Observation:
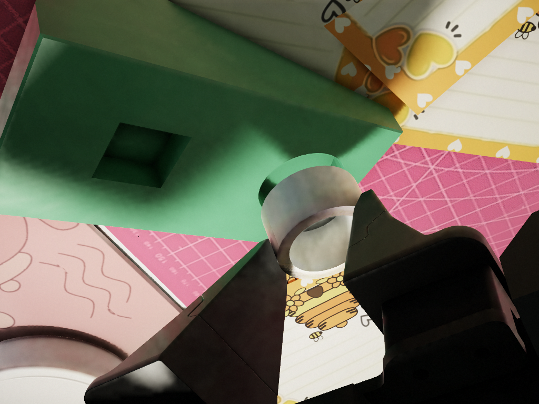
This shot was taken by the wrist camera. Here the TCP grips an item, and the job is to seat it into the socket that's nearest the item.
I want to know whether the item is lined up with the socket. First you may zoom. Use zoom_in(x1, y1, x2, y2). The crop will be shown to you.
zoom_in(120, 10, 400, 290)
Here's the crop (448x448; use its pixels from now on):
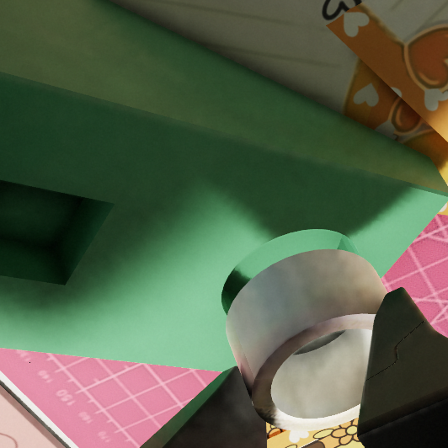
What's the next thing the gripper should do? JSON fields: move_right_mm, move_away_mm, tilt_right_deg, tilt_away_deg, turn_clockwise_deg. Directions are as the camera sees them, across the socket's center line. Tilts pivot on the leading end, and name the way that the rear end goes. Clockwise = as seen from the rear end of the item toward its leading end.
{"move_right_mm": 0.2, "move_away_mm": 19.3, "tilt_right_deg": 0, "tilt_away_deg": 5, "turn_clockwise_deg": 0}
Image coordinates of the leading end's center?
(303,310)
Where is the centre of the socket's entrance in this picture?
(291,281)
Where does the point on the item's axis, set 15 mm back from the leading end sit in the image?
(327,362)
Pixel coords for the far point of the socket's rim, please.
(308,319)
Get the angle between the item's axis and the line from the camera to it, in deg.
50.1°
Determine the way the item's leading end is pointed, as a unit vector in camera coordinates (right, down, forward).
[-0.28, -0.69, 0.66]
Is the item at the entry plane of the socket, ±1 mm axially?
no
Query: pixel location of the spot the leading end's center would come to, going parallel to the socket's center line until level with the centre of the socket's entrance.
(269,235)
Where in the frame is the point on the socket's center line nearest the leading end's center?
(324,354)
